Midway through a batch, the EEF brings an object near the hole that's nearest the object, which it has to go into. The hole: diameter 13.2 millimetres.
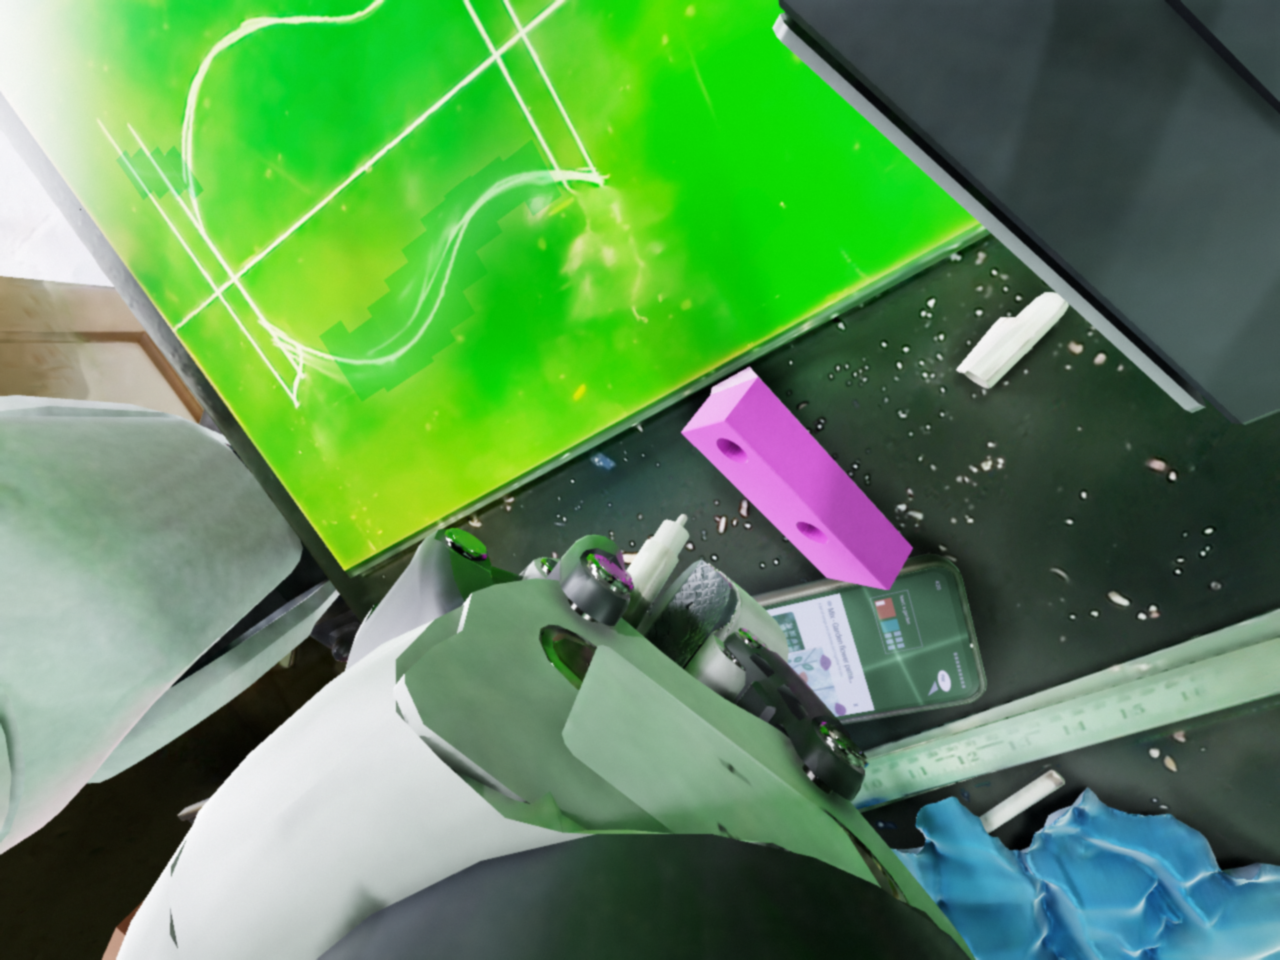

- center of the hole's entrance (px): x=732, y=451
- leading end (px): x=685, y=515
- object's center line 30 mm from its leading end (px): x=637, y=589
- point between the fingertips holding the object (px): x=622, y=605
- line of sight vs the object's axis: 66 degrees
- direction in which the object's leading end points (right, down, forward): [0.53, -0.74, 0.41]
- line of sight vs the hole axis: 65 degrees
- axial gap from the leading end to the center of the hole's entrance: 30 mm
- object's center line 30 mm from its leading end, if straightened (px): x=631, y=587
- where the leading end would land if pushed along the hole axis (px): x=734, y=449
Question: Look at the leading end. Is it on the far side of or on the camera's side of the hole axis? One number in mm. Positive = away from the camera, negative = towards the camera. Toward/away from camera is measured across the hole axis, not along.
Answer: -2
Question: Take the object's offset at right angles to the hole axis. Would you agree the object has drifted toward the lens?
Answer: Yes
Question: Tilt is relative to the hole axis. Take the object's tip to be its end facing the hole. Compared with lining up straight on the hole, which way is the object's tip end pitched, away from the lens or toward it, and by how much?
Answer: Away from the lens, 8°
